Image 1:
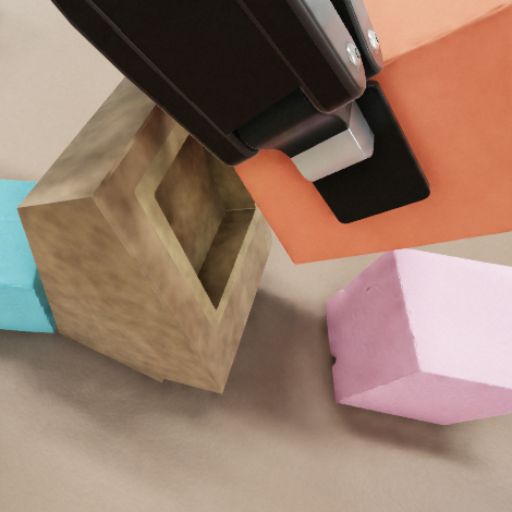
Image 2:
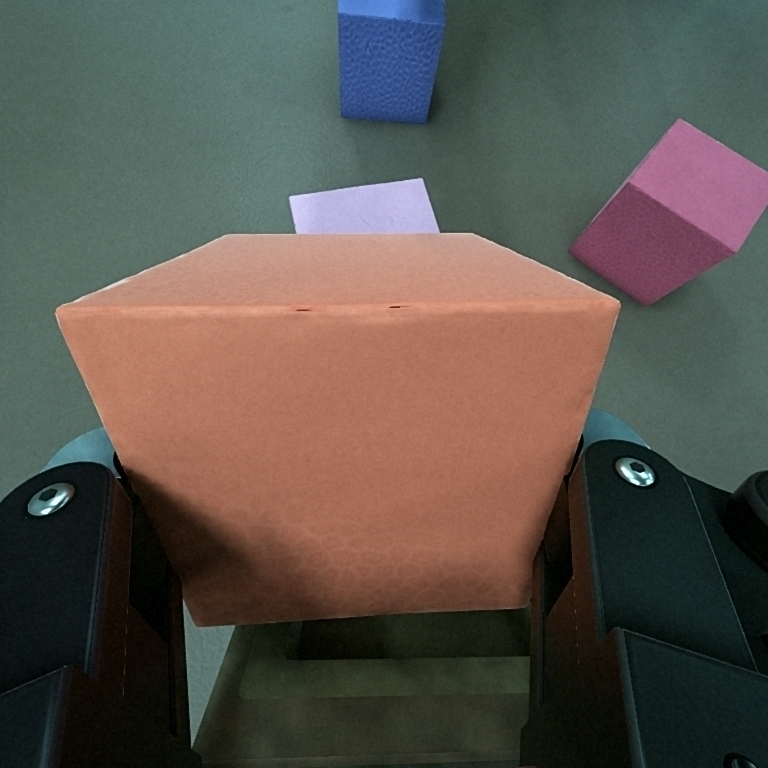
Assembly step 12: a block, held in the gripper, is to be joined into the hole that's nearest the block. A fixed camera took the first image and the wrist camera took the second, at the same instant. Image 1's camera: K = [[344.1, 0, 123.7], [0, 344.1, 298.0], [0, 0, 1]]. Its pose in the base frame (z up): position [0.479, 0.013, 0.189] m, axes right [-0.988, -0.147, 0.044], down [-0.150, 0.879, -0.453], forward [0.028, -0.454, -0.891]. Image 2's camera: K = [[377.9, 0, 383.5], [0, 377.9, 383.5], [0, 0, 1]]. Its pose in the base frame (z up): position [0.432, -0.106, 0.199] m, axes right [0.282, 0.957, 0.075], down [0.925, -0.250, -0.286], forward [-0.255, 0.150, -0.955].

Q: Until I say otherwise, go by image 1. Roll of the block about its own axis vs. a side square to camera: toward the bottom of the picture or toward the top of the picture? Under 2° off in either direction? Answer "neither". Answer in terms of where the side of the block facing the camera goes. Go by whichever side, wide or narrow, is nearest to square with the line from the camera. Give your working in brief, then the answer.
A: Across its leading end, its midline runs from (239, 87) to (302, 214)
Square to the camera, that would run from (253, 75) to (294, 233)
So it's rolled about 30° toward the bottom of the picture
Answer: down

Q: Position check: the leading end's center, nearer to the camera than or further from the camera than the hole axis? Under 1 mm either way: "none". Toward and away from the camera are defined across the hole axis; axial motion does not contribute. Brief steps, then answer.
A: Image 1: leading end at (274, 158), hole at (217, 203)
Image 2: leading end at (363, 498), hole at (423, 546)
Let g be the gap along the axis, d the offset away from image 1's camera, and s the offset downward in image 1
s ≈ -14.1 mm
In image 1 it looks 21.9 mm out along the axis: 0.91 g + 0.41 d + 0.02 s = 21.9
In image 2 it looks -16.4 mm across the axis (right is positive): -0.92 d + 0.39 s = -16.4
Solving: g = 19.0 mm, d = 11.8 mm
Answer: further

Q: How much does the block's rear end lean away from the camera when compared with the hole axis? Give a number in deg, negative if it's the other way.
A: -4

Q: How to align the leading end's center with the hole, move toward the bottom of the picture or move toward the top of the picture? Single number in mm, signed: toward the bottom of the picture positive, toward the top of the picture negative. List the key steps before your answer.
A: Leading end at (274, 158), hole at (217, 203)
Gap along the axis ≈ 19.0 mm
Pushed straight in, it lands at (227, 166)
Its miss has a component of 35.6 px toward the top of the picture
Scale that way ≈ 2.52 px/mm
Offset = 35.6 / 2.52 = 14.1 mm
Answer: 14.1

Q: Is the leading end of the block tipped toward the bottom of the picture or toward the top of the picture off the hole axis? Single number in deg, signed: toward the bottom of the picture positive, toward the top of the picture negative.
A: 12

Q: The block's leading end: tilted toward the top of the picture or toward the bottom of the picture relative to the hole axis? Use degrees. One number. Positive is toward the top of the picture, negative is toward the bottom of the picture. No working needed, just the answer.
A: -12

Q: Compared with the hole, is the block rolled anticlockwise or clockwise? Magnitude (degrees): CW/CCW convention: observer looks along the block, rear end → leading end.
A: 1° anticlockwise
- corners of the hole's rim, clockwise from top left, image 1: (220, 81), (255, 208), (215, 314), (153, 194)
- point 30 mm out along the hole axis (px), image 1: (297, 195)
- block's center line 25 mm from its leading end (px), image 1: (349, 129)
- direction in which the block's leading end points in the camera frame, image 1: [-0.68, 0.09, 0.72]
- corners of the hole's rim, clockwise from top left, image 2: (319, 483), (497, 486), (601, 655), (284, 660)
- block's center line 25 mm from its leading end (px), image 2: (360, 417)
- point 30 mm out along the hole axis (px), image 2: (432, 452)
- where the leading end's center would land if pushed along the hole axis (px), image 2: (361, 558)

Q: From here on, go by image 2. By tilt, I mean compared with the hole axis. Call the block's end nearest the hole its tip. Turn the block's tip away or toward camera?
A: toward

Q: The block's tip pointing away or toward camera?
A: away
